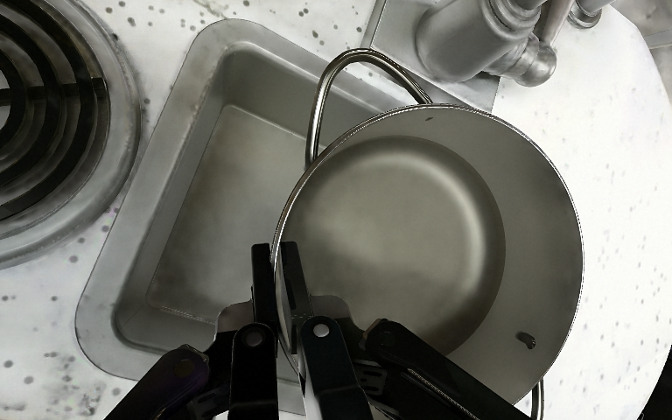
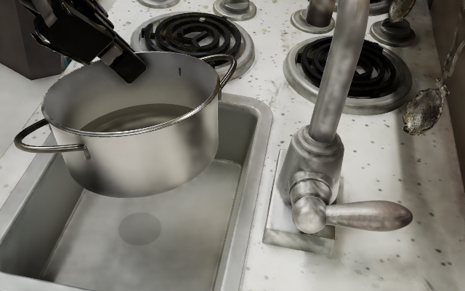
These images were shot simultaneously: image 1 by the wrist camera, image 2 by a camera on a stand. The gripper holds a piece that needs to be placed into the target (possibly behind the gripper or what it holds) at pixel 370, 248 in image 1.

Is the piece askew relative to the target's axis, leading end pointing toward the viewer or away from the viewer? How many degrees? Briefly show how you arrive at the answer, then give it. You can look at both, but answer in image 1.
If it were straight, the piece would be seen about 30° from end-on
It's seen about 21° from end-on
Its back end leans 30 - 21 = 9° toward the viewer, so its leading end points away from the viewer
Answer: 9° away
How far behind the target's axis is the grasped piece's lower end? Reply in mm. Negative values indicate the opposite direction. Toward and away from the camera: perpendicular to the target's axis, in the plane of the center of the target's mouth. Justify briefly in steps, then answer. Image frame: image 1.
Image 1: leading end at [387, 250], target at [370, 248]
Image 2: leading end at [145, 157], target at [146, 174]
Let g be the gap along the axis, d the offset away from image 1's camera, and s the offset downward in image 1
s ≈ 0.7 mm
In image 1 it looks 9.4 mm out along the axis: 0.46 g + 0.89 d = 9.4
In image 2 it looks 13.3 mm out along the axis: 0.71 g - 0.71 d + 0.01 s = 13.3
Solving: g = 19.3 mm, d = 0.6 mm
Answer: 0.6
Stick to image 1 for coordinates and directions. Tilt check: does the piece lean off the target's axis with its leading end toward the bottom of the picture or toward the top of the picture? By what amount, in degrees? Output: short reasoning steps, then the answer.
Leading end at [387, 250]
50 mm back along its center line: [428, 268]
If it were straight, that would be at [447, 252]
The difference has a component of 16.1 px toward the bottom of the picture
At about 2.44 px/mm, that's 16.1 / 2.44 = 6.6 mm
Its back end leans asin(6.6 / 50) = 8° that way, so its leading end points toward the top of the picture
Answer: 8° up
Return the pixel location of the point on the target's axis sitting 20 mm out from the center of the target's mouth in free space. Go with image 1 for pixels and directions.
[387, 249]
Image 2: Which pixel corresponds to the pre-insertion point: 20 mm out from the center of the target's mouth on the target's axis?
[146, 156]
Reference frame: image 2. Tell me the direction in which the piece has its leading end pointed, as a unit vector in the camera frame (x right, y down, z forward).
[0.08, 0.84, 0.54]
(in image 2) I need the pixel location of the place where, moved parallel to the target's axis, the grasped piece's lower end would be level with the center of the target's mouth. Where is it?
[145, 174]
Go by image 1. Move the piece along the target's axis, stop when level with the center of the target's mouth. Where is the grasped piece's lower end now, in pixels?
[371, 250]
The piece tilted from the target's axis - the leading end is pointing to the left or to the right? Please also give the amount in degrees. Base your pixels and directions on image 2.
7° right
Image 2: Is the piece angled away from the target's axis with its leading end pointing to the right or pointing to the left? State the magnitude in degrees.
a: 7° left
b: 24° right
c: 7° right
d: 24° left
c
